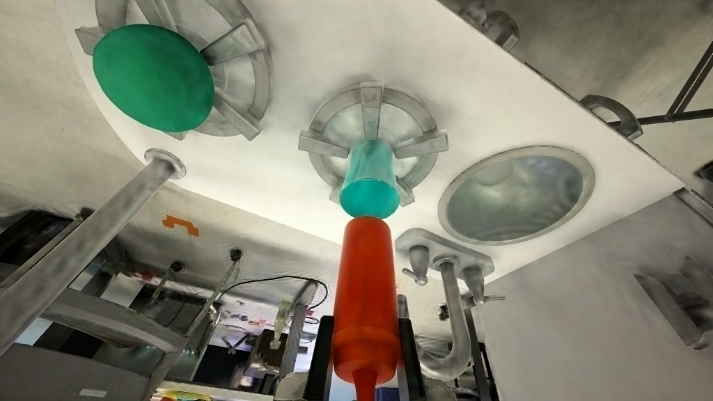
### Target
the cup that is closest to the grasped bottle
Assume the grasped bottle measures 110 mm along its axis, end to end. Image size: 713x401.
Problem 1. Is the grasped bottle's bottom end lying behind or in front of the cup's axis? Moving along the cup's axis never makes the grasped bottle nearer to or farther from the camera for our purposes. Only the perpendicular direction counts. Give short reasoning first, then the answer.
Leading end at (367, 232), cup at (369, 201)
Gap along the axis ≈ 26.2 mm
Pushed straight in, it lands at (368, 206)
Its miss has a component of 5.2 px away from the viewer
Scale that way ≈ 0.86 px/mm
Offset = 5.2 / 0.86 = 6.0 mm
Final answer: behind
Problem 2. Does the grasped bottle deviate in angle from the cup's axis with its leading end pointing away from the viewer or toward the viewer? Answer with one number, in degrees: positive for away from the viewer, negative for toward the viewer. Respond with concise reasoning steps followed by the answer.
Leading end at (367, 232)
50 mm back along its center line: (363, 292)
If it were straight, that would be at (363, 298)
The difference has a component of 4.7 px toward the viewer
At about 0.73 px/mm, that's 4.7 / 0.73 = 6.4 mm
Its back end leans asin(6.4 / 50) = 7° that way, so its leading end points away from the viewer
Final answer: 7
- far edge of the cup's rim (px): (368, 220)
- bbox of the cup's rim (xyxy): [341, 180, 397, 220]
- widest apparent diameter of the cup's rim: 57 px
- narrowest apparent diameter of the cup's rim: 40 px
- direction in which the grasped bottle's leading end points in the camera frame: [0.08, -0.61, 0.79]
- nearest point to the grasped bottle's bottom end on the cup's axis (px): (367, 227)
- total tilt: 7°
